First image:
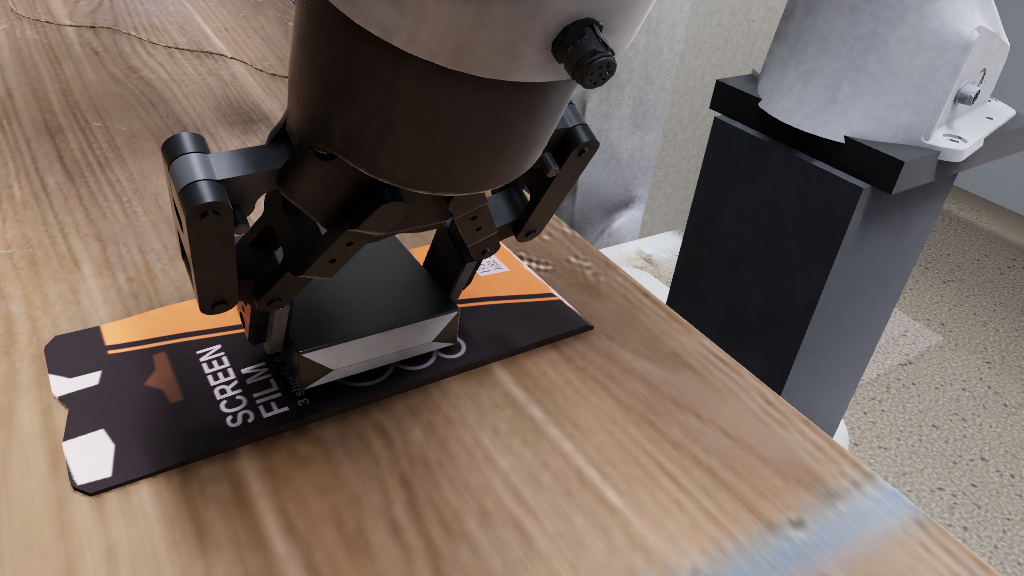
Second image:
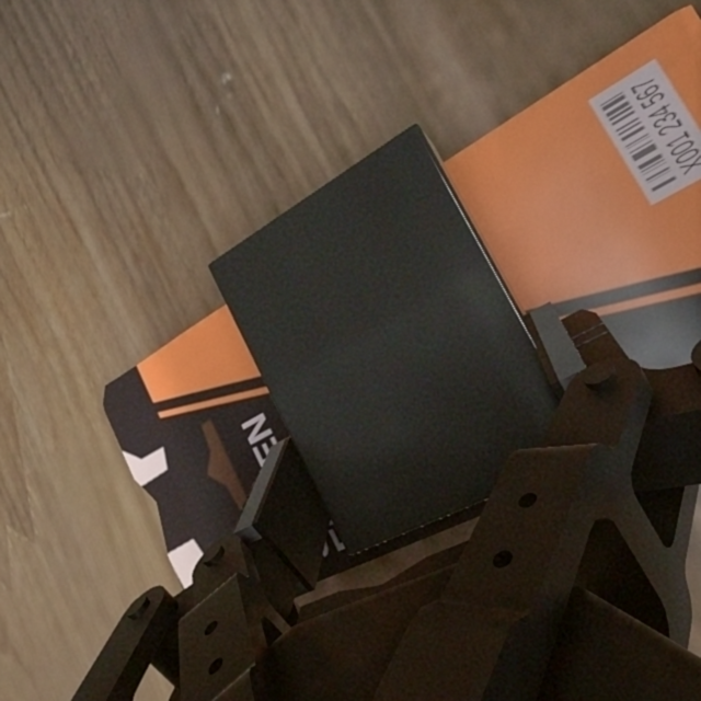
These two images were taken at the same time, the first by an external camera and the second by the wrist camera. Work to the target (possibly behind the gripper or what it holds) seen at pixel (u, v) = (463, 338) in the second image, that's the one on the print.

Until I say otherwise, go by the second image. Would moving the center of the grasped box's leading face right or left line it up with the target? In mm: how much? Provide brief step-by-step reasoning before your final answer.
Leading end at (400, 345), target at (463, 338)
Gap along the axis ≈ 3.6 mm
Pushed straight on, it lands at (403, 344)
Its miss has a component of 59.9 px left
Scale that way ≈ 3.51 px/mm
Offset = 59.9 / 3.51 = 17.1 mm
Answer: Right, 17.1 mm
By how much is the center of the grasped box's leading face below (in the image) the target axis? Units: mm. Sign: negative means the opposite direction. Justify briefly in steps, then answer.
Leading end at (400, 345), target at (463, 338)
Gap along the axis ≈ 3.6 mm
Pushed straight on, it lands at (403, 344)
Its miss has a component of 6.7 px down in the image
Scale that way ≈ 3.56 px/mm
Offset = 6.7 / 3.56 = 1.9 mm
Answer: 1.9
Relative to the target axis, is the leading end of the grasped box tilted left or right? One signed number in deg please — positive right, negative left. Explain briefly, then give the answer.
Leading end at (400, 345)
10 mm back along its center line: (390, 347)
If it were straight, that would be at (390, 346)
The difference has a component of 0.5 px right
At about 3.64 px/mm, that's 0.5 / 3.64 = 0.1 mm
Its back end leans asin(0.1 / 10) = 1° that way, so its leading end points left
Answer: -1
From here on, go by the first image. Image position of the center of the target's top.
(381, 312)
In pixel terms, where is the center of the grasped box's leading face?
(342, 306)
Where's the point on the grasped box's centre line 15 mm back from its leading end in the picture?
(341, 278)
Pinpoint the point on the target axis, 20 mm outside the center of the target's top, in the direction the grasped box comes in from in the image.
(381, 274)
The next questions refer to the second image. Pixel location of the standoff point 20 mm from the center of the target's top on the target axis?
(449, 341)
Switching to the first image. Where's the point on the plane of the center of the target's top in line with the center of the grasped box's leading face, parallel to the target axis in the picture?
(342, 313)
